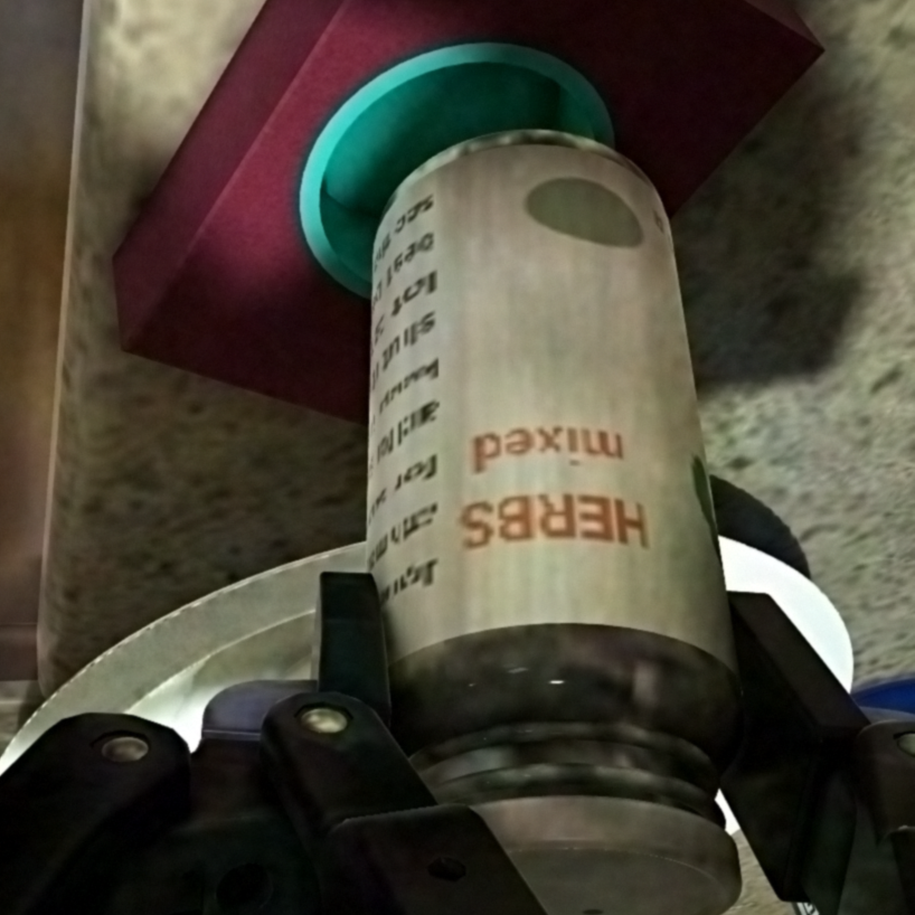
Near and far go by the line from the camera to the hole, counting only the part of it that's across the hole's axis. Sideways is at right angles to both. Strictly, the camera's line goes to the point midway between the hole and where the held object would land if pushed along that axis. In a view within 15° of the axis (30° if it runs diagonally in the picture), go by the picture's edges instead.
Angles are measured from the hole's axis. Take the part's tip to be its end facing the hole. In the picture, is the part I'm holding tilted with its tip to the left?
No
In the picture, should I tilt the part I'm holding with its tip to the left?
Yes
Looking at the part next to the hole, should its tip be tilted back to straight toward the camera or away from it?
Its tip should be tilted back away from the camera.
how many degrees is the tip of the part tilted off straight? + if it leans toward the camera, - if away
+2°
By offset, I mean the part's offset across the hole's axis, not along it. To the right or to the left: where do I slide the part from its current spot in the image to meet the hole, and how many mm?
To the left, 6.4 mm
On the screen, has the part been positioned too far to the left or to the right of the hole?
It has been positioned too far to the right.
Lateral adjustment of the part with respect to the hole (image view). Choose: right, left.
Left
